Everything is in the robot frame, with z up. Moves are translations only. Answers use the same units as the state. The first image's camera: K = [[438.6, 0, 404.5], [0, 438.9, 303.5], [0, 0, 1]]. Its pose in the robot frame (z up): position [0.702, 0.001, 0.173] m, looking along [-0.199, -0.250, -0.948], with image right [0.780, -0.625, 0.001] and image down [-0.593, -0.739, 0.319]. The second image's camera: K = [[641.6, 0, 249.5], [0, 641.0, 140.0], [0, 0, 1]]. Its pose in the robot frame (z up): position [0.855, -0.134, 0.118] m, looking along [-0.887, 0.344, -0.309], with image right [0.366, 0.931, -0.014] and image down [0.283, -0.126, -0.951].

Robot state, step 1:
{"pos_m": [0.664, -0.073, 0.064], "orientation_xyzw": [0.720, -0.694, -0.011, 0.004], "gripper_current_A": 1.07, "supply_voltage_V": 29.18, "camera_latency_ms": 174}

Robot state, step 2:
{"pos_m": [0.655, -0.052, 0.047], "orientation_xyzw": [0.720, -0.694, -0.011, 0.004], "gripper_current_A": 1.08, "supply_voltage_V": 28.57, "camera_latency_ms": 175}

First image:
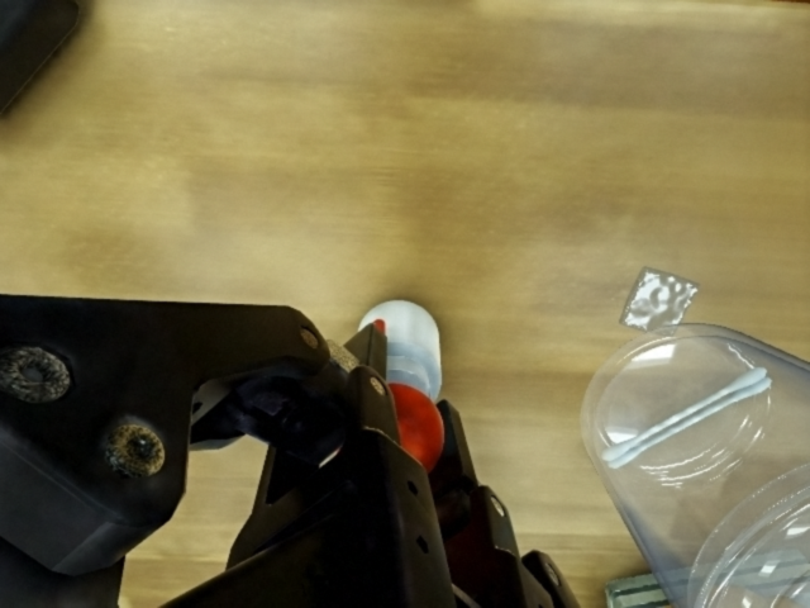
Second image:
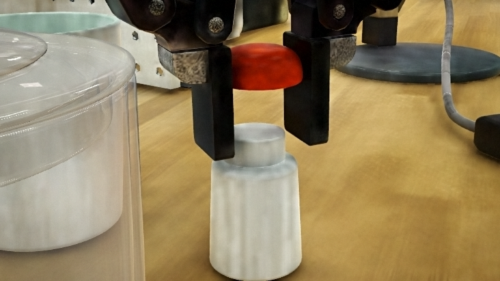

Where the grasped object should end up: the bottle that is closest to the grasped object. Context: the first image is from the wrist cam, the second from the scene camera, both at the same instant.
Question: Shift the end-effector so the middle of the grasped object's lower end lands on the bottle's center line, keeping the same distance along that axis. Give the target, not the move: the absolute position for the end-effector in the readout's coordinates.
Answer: [0.655, -0.054, 0.047]

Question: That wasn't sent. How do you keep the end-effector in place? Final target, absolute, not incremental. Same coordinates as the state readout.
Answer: [0.655, -0.052, 0.047]

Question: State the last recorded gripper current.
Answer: 1.08 A

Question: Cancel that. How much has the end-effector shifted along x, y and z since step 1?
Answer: [-0.009, 0.021, -0.017]
